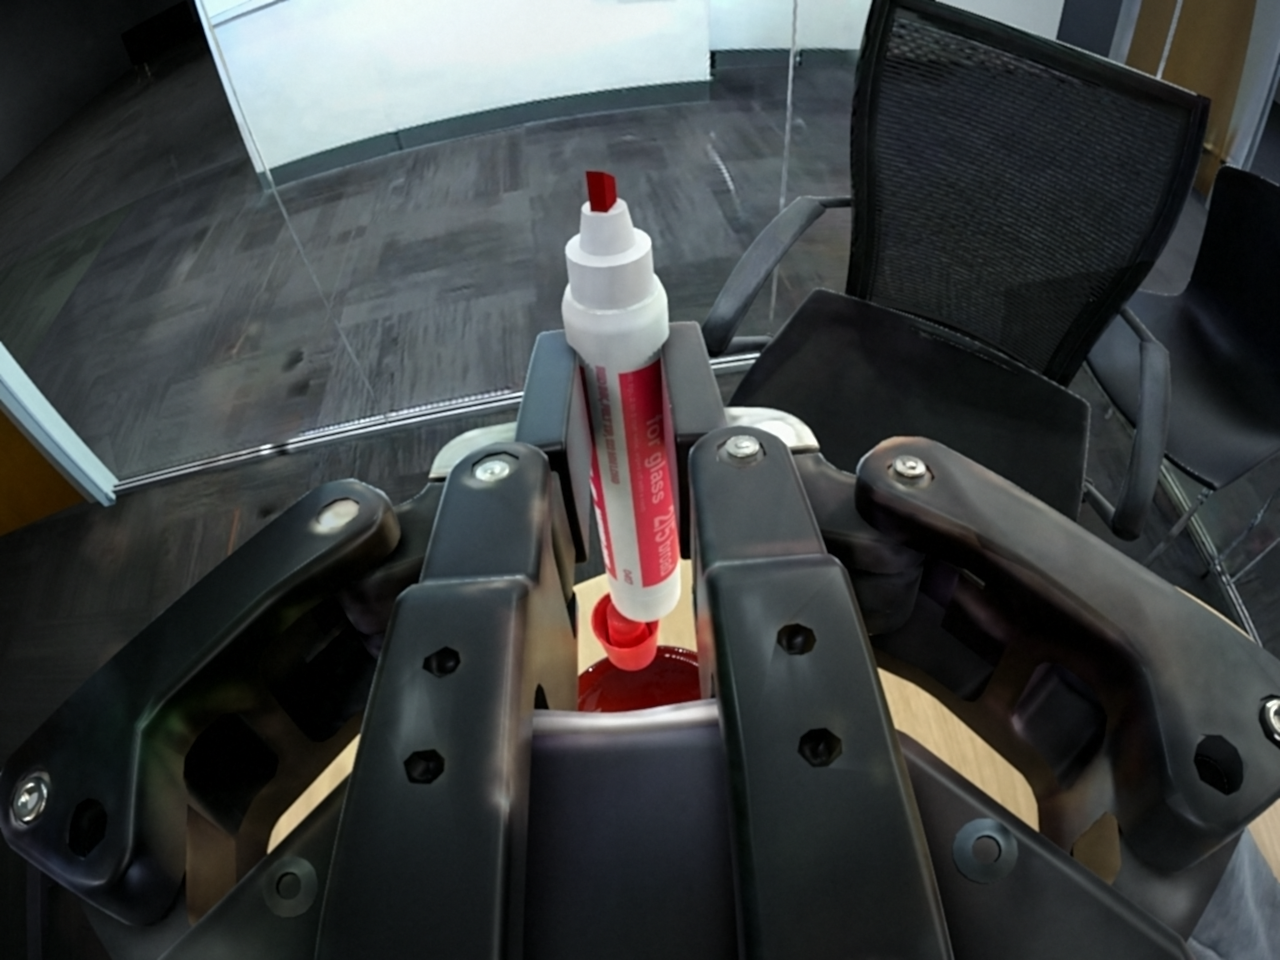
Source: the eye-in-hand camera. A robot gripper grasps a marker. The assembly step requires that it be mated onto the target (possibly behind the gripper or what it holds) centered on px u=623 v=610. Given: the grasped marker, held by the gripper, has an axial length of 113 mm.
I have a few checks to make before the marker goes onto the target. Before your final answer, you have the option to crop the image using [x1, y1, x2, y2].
[560, 480, 720, 640]
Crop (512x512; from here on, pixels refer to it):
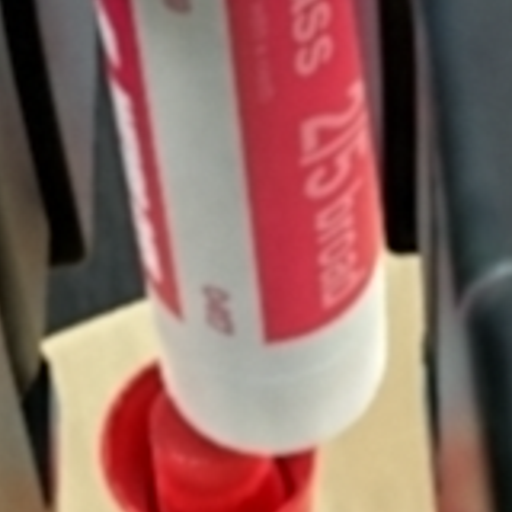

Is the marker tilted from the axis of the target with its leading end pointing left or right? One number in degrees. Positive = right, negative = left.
-1.1

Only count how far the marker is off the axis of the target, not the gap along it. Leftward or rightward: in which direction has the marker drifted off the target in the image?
Rightward

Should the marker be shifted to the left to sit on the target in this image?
Yes

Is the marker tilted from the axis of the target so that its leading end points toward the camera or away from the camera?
Toward

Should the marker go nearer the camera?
Yes

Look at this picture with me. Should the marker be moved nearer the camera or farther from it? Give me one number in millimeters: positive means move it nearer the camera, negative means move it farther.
+2.6 mm

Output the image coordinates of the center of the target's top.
(202,416)

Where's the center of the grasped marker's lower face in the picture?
(274,359)

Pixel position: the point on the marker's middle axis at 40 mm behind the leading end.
(240,54)

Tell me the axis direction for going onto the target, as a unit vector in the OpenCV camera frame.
[0.07, 0.59, 0.81]

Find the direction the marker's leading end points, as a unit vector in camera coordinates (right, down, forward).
[0.06, 0.65, 0.76]

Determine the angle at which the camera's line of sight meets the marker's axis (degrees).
30.5°

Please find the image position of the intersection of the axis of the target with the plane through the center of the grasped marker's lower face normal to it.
(199,401)

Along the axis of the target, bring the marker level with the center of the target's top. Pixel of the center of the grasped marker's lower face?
(276,375)

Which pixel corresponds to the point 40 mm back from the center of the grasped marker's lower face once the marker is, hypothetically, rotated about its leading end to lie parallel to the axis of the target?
(235,90)

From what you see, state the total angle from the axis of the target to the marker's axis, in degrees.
4.2°
